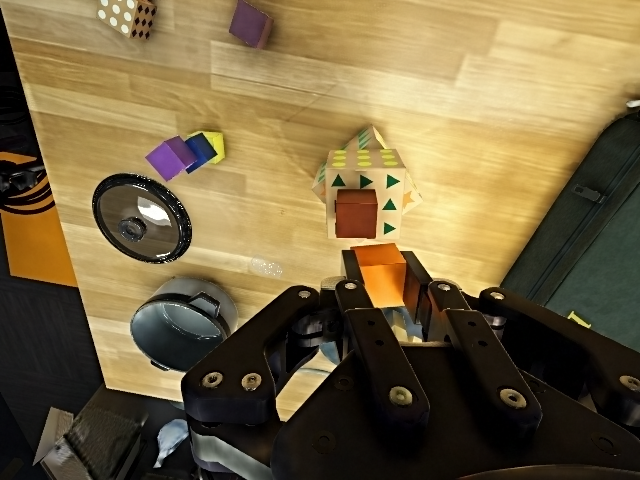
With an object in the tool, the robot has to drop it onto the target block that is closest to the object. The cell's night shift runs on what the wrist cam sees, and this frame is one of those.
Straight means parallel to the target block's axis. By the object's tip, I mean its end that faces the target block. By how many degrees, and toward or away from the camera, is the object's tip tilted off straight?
6 degrees, away from the camera.
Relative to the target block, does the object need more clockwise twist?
Yes.
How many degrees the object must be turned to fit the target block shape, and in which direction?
4° clockwise
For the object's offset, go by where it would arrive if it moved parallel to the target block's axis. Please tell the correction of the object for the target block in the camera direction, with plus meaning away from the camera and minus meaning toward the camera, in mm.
-16 mm
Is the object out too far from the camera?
Yes
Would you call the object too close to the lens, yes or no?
No
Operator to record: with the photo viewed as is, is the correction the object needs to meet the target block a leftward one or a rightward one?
Leftward
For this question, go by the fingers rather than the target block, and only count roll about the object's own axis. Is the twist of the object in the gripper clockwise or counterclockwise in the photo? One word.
counterclockwise
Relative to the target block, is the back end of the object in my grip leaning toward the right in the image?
Yes
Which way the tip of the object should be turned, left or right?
It should be turned to the right.
